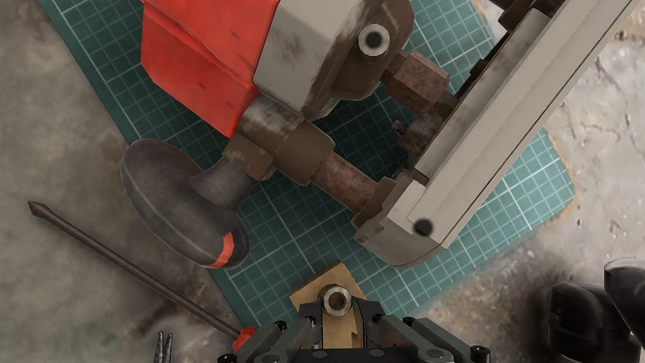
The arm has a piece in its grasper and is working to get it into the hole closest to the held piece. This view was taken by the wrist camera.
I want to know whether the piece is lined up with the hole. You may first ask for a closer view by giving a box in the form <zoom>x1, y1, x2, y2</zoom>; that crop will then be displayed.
<zoom>280, 260, 380, 360</zoom>
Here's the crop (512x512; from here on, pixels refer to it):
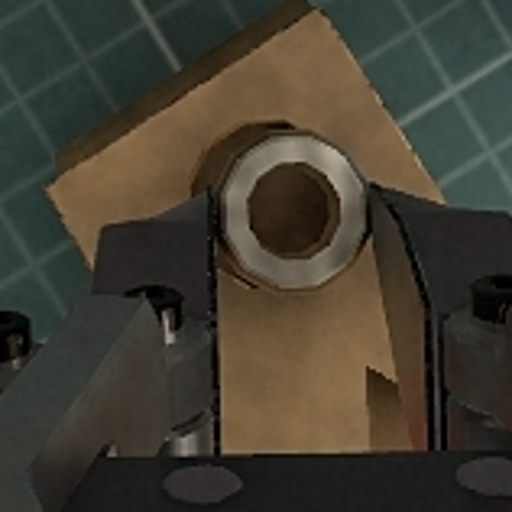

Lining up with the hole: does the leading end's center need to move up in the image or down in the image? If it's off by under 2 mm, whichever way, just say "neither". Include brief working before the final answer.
Leading end at (288, 210), hole at (265, 203)
Gap along the axis ≈ 3.6 mm
Pushed straight in, it lands at (290, 210)
Its miss has a component of 8.0 px down in the image
Scale that way ≈ 8.54 px/mm
Offset = 8.0 / 8.54 = 0.9 mm
Answer: neither

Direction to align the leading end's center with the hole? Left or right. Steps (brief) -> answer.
Leading end at (288, 210), hole at (265, 203)
Gap along the axis ≈ 3.6 mm
Pushed straight in, it lands at (290, 210)
Its miss has a component of 24.3 px right
Scale that way ≈ 8.12 px/mm
Offset = 24.3 / 8.12 = 3.0 mm
Answer: left

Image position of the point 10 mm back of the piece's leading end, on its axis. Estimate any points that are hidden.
(292, 210)

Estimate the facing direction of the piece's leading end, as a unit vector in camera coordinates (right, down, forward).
[-0.01, 0.31, 0.95]

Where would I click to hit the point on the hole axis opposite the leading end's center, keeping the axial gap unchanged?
(264, 202)
